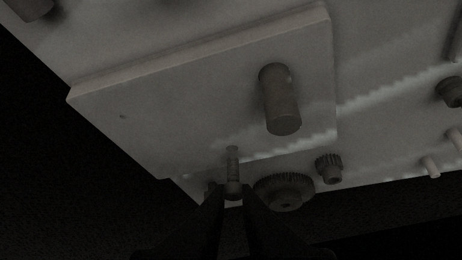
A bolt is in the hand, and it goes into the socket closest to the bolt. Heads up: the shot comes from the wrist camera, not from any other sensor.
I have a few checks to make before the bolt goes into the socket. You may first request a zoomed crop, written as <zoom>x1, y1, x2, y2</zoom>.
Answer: <zoom>180, 130, 280, 230</zoom>
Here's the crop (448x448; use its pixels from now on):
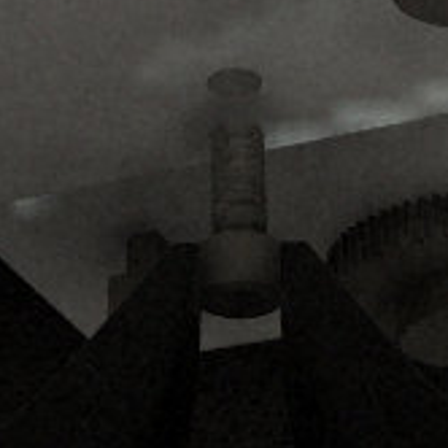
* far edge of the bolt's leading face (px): x=238, y=147
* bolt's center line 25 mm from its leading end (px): x=240, y=280

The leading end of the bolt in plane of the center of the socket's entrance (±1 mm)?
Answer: no
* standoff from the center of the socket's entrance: 11 mm
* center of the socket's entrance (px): x=234, y=84
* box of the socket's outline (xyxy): [207, 68, 261, 99]

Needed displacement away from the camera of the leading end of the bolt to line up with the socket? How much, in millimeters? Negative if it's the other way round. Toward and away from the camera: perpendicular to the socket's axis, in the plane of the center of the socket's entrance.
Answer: 3

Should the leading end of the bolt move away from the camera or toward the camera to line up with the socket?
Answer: away
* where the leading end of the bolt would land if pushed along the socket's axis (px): x=235, y=73
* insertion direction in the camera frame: [-0.03, -0.78, 0.62]

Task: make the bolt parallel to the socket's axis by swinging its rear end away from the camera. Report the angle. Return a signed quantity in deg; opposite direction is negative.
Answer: 1
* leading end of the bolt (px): x=237, y=133
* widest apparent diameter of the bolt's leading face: 52 px
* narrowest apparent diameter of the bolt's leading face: 29 px
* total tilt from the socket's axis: 2 degrees
